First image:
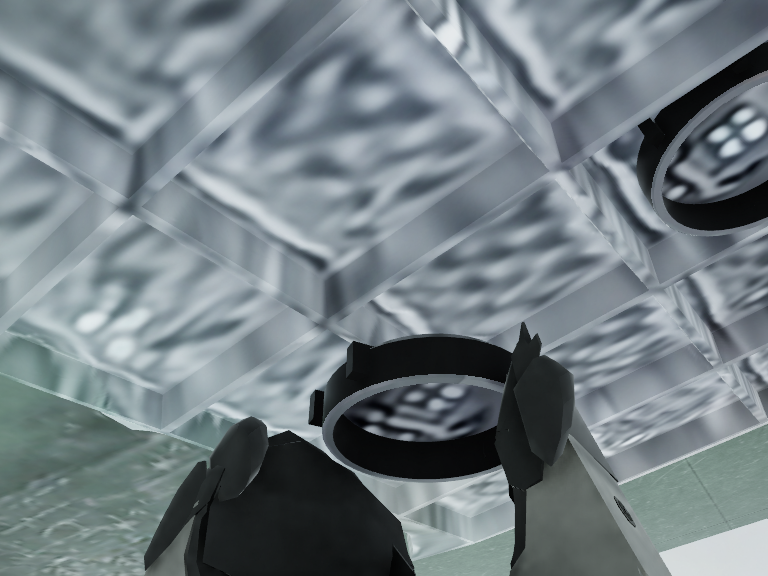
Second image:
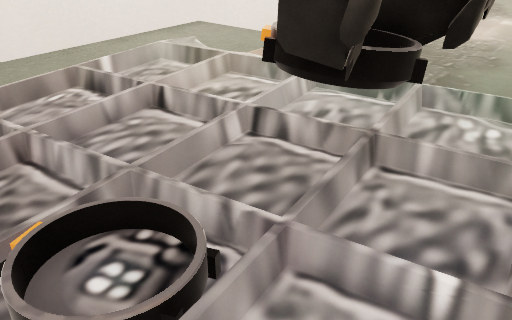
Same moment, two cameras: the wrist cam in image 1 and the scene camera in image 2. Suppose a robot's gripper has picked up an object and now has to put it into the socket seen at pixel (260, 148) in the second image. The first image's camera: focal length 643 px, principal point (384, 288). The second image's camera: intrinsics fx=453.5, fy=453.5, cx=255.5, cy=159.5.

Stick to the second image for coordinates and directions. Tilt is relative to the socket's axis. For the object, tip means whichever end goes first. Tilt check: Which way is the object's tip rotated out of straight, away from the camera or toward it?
The tip is rotated 4° toward the camera.
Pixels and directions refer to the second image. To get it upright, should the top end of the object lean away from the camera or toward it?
toward
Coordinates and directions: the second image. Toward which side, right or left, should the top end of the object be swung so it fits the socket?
left
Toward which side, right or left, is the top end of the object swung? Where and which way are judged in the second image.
right
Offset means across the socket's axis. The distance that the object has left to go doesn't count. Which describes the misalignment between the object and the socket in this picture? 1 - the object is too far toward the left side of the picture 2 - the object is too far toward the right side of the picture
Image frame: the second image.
2
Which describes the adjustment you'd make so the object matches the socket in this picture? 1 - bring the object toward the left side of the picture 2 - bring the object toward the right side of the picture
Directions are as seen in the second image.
1
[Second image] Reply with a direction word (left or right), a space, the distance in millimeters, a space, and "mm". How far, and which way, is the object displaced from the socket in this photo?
right 25.5 mm
